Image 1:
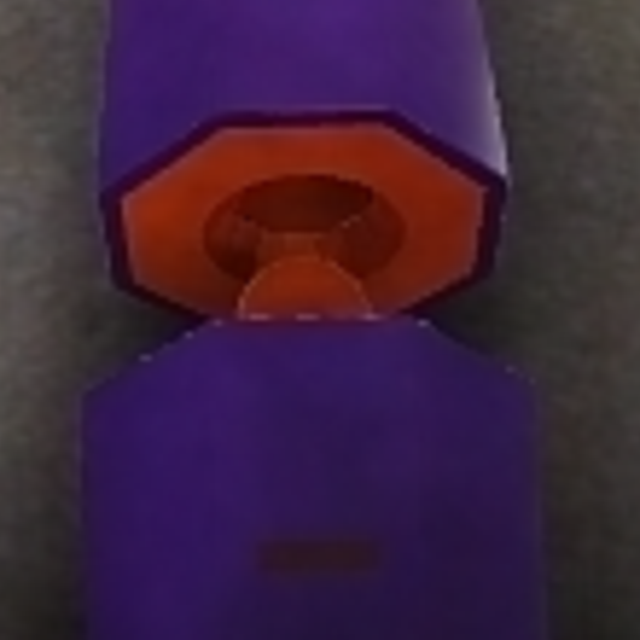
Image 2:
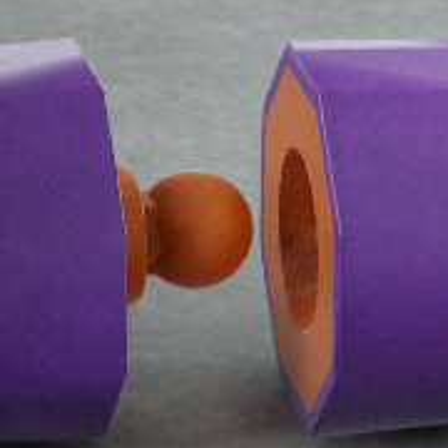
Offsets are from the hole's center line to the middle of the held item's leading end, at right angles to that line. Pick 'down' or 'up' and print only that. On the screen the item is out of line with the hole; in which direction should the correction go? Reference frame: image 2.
down

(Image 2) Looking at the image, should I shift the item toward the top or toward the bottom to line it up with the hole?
Shift it toward the bottom of the image.
